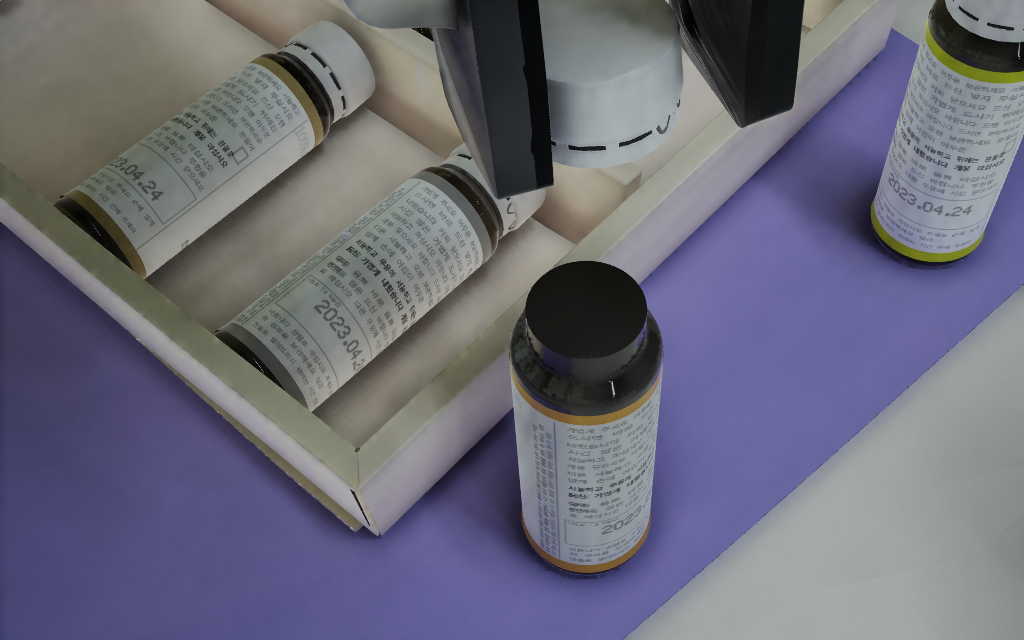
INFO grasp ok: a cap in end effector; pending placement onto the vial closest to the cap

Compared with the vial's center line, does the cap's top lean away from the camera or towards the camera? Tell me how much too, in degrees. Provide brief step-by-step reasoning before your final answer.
Bottom at [597, 115]
10 mm back along its center line: [592, 51]
If it were straight, that would be at [598, 57]
The difference has a component of 6.1 px away from the camera
At about 5.66 px/mm, that's 6.1 / 5.66 = 1.1 mm
Its top leans asin(1.1 / 10) = 6° that way, so its bottom points towards the camera
So: Away, 6 deg
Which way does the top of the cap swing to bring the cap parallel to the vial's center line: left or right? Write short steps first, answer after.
Bottom at [597, 115]
10 mm back along its center line: [592, 51]
If it were straight, that would be at [598, 57]
The difference has a component of 6.0 px left
At about 8.17 px/mm, that's 6.0 / 8.17 = 0.7 mm
Its top leans asin(0.7 / 10) = 4° that way, so its bottom points right
So: Right
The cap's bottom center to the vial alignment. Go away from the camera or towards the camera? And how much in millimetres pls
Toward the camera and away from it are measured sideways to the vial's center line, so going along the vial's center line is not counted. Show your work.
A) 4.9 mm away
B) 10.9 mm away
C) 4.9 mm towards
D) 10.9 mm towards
Bottom at [597, 115], vial at [586, 308]
Gap along the axis ≈ 35.7 mm
Pushed straight on, it lands at [595, 282]
Its miss has a component of 26.0 px away from the camera
Scale that way ≈ 5.34 px/mm
Offset = 26.0 / 5.34 = 4.9 mm
So: C
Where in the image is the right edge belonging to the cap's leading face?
[678, 110]
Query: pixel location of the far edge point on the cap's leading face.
[598, 65]
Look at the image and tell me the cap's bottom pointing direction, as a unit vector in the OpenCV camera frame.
[0.11, 0.66, 0.74]
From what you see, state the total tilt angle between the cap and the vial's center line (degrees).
7 deg
